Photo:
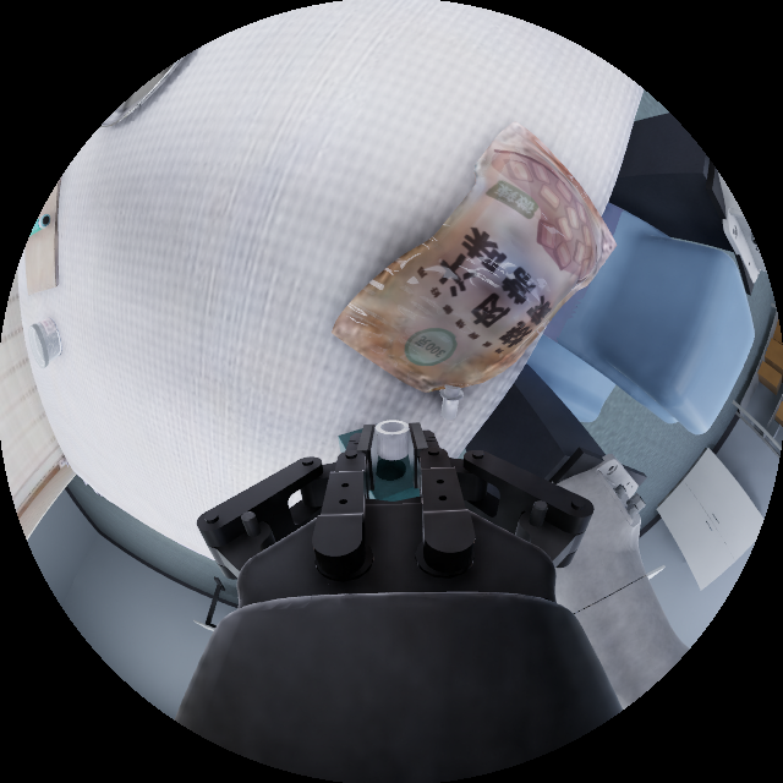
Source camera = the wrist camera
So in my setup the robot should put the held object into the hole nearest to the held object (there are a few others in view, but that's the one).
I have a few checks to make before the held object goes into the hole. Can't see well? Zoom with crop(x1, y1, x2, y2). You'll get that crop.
crop(330, 370, 460, 500)
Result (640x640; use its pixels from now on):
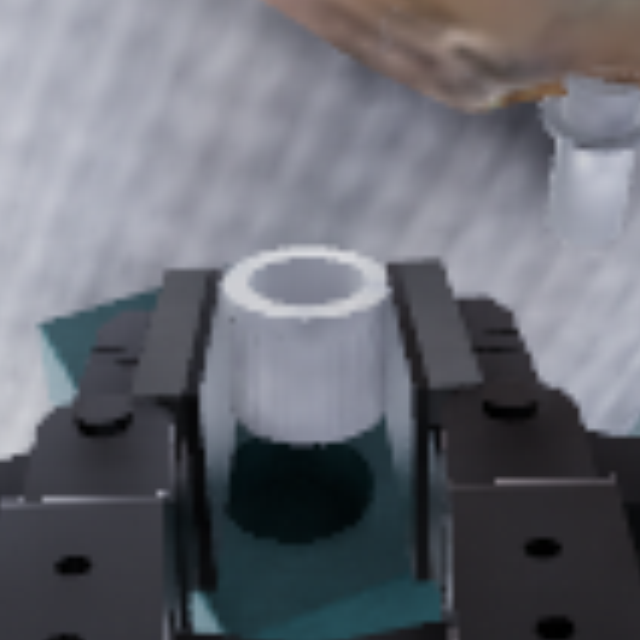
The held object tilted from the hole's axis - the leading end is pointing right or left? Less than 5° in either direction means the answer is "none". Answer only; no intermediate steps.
none
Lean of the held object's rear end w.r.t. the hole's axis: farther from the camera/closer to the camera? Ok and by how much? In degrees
Farther, 13.3°
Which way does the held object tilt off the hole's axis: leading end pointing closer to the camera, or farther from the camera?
Closer
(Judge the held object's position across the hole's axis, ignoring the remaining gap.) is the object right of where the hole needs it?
yes
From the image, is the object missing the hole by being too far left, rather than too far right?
No
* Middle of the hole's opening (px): (294, 483)
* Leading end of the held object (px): (308, 406)
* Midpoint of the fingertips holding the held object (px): (308, 363)
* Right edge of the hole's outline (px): (374, 483)
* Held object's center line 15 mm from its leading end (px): (307, 292)
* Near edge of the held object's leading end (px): (308, 447)
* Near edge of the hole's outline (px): (293, 542)
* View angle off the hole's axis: 43.3°
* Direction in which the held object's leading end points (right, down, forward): [0.01, 0.96, 0.29]
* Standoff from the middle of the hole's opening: 14.2 mm
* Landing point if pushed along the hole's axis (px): (307, 487)
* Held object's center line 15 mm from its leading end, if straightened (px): (309, 309)
